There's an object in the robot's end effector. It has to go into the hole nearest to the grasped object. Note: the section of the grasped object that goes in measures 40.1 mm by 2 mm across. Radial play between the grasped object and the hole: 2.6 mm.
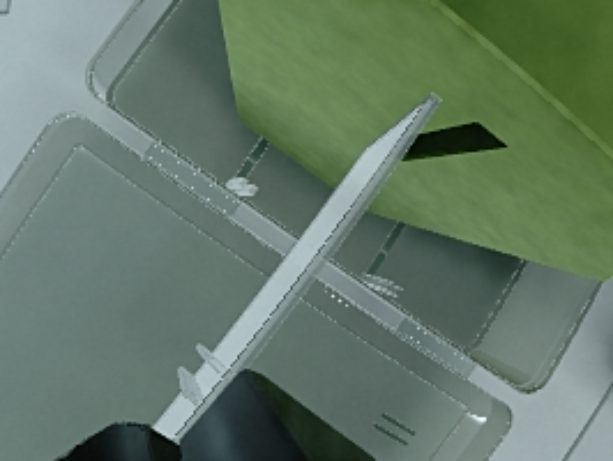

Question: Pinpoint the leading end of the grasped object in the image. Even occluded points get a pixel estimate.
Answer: [397, 128]
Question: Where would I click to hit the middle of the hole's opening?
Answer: [434, 144]
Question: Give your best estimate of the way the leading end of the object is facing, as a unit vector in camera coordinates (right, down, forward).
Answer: [0.61, -0.76, 0.23]
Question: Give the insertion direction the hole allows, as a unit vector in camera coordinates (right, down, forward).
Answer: [0.57, -0.81, 0.15]
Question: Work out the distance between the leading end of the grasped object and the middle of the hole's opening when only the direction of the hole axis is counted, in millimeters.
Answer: 3
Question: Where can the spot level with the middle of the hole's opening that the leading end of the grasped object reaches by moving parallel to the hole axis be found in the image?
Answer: [406, 113]
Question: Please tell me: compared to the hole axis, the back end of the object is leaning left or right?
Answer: left
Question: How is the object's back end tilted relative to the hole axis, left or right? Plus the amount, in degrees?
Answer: 2.6° left
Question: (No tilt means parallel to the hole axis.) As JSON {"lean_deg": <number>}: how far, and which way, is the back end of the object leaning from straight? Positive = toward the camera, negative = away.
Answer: {"lean_deg": 5.8}
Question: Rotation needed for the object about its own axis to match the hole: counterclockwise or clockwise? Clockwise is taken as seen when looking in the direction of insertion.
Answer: clockwise
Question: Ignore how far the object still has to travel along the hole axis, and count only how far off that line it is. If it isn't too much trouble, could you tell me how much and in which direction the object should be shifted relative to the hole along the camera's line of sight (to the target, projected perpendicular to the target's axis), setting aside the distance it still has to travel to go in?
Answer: 7 mm away from the camera
